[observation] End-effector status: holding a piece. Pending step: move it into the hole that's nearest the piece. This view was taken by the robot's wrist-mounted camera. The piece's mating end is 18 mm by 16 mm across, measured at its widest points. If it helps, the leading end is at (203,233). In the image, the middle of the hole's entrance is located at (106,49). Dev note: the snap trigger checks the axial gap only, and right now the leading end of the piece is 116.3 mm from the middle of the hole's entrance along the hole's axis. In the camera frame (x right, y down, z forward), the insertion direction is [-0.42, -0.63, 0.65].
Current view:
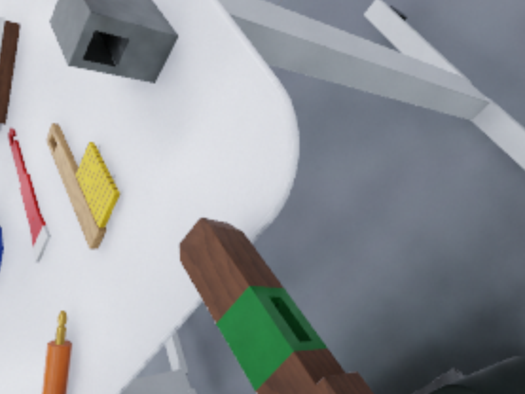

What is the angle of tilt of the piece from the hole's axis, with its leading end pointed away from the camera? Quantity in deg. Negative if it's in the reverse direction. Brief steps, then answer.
If it were straight, the piece would be seen about 59° from end-on
It's seen about 58° from end-on
Its back end leans 59 - 58 = 1° nearer to the camera, so its leading end points further from the camera
=> 1
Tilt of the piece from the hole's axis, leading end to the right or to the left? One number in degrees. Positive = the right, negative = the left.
-4
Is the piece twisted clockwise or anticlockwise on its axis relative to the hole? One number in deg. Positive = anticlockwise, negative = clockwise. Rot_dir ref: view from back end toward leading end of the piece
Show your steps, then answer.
Across its leading end, its midline runs from (192,247) to (215,218)
Matched to the hole, that would run from (195,247) to (212,218)
So it's rolled about 12° clockwise
=> -12
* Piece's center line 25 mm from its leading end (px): (242,292)
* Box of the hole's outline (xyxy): [82, 30, 129, 67]
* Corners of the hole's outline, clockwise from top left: (94,30), (129,39), (116,67), (82,59)
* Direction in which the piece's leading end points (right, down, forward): [-0.48, -0.58, 0.66]
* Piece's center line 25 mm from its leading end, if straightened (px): (237,296)
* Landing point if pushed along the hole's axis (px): (105,49)
